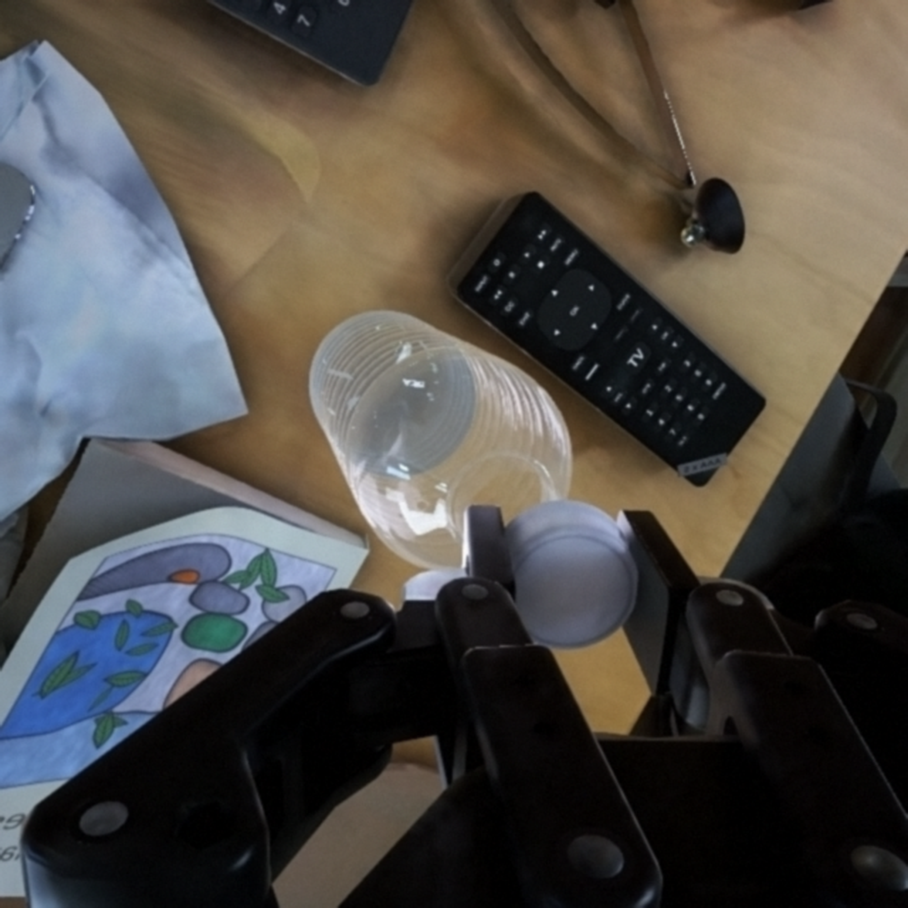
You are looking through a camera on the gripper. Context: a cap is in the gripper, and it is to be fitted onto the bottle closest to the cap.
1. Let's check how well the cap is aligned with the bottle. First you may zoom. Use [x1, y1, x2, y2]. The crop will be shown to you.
[420, 350, 700, 630]
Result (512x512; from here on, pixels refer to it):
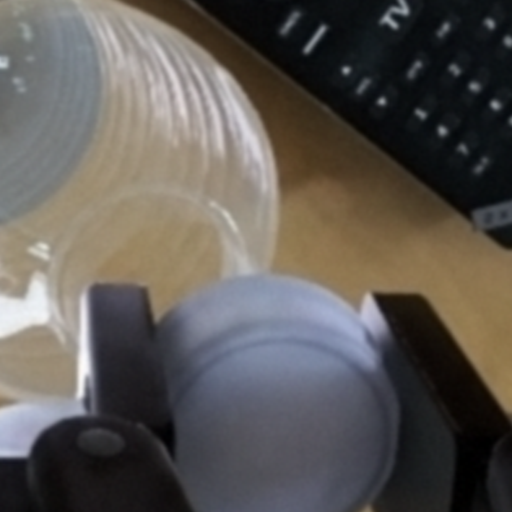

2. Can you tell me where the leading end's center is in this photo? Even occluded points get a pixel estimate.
(256, 390)

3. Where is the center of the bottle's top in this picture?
(151, 287)

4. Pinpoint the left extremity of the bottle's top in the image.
(48, 296)

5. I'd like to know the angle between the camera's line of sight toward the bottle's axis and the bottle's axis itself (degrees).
26.0°

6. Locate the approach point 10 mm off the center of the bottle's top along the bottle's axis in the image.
(177, 312)

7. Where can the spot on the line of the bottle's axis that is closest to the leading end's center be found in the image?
(235, 371)

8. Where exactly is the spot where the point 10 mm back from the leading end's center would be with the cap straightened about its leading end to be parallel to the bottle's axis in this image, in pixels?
(292, 426)

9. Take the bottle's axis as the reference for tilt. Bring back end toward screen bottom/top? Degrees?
Toward screen top, 3.7°

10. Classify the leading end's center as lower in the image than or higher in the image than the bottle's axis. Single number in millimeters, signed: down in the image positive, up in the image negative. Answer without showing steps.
2

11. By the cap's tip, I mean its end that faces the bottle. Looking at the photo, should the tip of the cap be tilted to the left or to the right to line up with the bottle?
To the left.
